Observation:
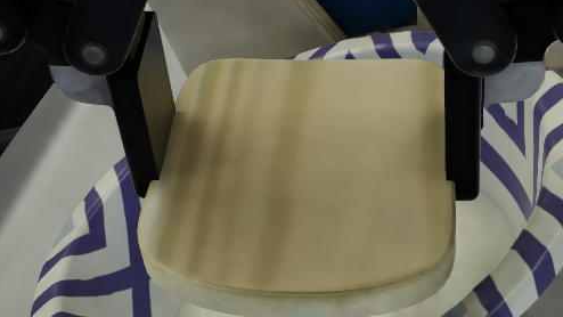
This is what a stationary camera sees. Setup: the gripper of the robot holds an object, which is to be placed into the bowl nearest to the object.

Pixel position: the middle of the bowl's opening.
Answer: (291, 202)

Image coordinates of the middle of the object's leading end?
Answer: (305, 193)

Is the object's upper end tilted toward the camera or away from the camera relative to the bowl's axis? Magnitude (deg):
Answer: toward, 15°

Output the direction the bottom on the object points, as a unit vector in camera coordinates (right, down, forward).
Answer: [0.10, 0.71, 0.70]

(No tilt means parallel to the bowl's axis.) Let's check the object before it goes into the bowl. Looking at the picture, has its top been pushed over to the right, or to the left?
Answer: Right

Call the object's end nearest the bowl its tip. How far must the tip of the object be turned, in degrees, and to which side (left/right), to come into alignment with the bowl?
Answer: 14 degrees, right

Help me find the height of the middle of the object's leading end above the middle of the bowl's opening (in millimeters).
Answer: 23.3 mm

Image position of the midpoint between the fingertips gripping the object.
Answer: (309, 188)

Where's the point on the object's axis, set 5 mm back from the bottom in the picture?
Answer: (303, 177)

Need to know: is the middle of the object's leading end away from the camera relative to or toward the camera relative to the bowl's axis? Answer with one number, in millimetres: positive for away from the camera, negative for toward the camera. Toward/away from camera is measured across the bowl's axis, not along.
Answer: -34.5

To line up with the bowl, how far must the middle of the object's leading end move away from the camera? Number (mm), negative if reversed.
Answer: +34.5

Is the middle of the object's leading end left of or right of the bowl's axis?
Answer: right

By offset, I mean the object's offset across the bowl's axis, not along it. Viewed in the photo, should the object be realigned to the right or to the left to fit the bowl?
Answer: Left

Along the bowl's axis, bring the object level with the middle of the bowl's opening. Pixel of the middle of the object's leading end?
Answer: (344, 269)
